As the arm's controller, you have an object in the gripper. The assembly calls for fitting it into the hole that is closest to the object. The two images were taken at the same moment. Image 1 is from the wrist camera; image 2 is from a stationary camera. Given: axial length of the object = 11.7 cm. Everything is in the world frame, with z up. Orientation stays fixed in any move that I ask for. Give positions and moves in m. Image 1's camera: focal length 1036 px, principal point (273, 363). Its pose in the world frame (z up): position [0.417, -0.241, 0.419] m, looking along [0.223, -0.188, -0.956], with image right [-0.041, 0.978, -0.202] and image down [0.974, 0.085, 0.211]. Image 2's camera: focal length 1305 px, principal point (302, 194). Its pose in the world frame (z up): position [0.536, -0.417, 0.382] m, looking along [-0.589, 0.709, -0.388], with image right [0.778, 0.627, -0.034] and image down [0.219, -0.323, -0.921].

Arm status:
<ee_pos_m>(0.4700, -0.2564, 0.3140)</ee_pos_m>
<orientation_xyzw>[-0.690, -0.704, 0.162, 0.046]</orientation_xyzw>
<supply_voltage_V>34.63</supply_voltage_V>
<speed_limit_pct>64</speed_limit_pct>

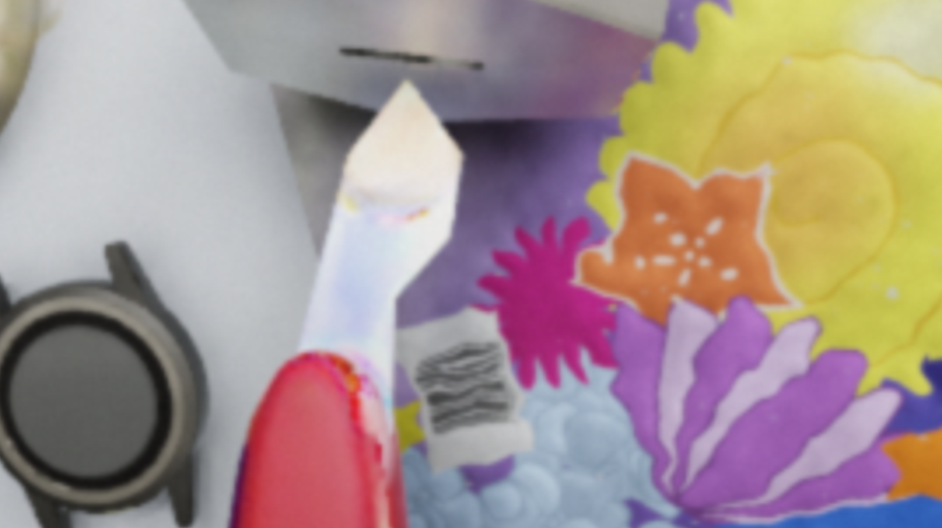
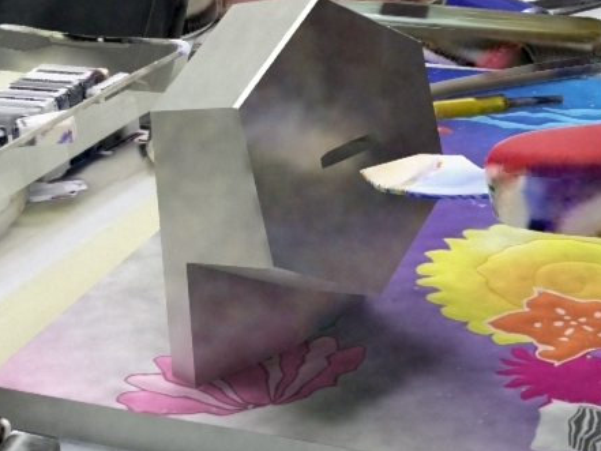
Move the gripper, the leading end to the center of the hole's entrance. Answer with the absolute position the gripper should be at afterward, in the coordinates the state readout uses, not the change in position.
(0.4679, -0.2560, 0.3178)
